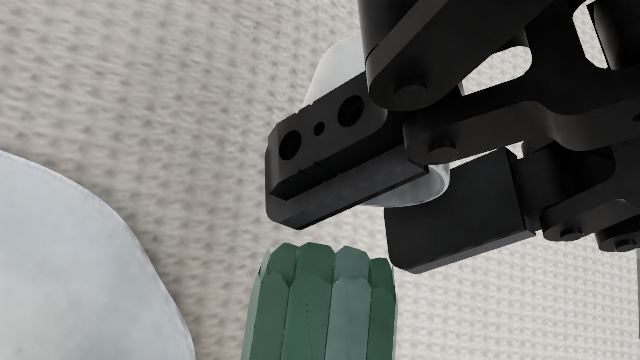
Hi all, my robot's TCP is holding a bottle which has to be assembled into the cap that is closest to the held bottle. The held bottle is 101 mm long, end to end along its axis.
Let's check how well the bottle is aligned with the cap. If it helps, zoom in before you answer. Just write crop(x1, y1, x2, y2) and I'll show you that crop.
crop(230, 50, 540, 360)
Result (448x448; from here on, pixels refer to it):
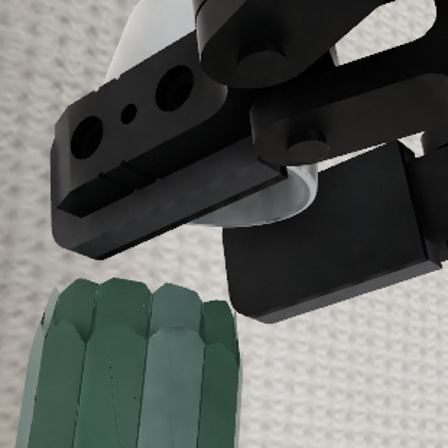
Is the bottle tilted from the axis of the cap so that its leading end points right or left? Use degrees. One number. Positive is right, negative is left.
0
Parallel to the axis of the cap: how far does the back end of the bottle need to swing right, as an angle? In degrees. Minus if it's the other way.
0
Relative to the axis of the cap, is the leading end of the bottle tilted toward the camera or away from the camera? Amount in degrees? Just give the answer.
away, 2°
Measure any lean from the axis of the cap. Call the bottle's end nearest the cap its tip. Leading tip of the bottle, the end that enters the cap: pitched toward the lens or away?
Away
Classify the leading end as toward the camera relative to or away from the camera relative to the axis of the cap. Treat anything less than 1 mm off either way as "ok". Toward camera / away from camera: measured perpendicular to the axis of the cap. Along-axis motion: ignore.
toward
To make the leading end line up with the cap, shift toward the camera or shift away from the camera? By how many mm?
away, 2.2 mm
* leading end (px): [143, 304]
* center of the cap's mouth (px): [200, 189]
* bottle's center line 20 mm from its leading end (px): [129, 433]
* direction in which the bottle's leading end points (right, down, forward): [0.11, -0.92, 0.38]
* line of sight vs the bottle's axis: 75°
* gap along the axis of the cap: 21.3 mm
